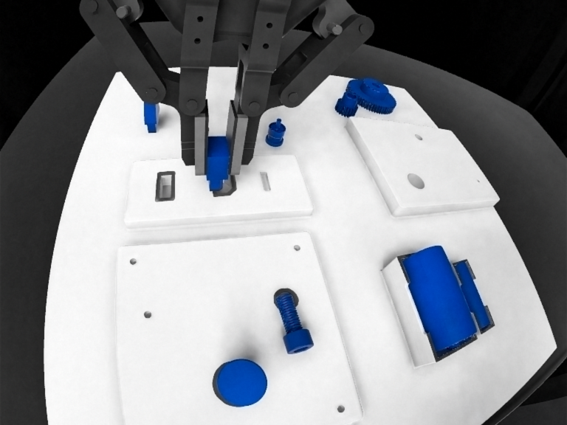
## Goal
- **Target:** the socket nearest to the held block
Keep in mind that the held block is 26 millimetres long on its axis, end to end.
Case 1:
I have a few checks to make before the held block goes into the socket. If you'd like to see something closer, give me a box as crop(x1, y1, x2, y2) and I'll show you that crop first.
crop(170, 130, 270, 230)
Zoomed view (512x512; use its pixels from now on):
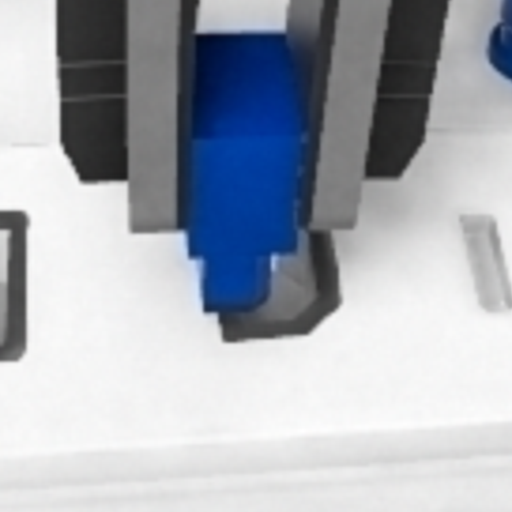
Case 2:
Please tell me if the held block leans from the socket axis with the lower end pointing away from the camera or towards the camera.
Towards
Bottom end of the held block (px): [230, 266]
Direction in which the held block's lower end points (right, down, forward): [-0.20, 0.69, 0.70]
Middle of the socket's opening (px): [274, 264]
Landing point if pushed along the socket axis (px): [229, 294]
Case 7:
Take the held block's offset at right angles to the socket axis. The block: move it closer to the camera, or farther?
Farther
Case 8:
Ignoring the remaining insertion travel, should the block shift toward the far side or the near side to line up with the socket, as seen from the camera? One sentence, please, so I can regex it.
It should shift toward the far side.
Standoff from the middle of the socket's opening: 5.1 mm
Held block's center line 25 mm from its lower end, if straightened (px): [234, 111]
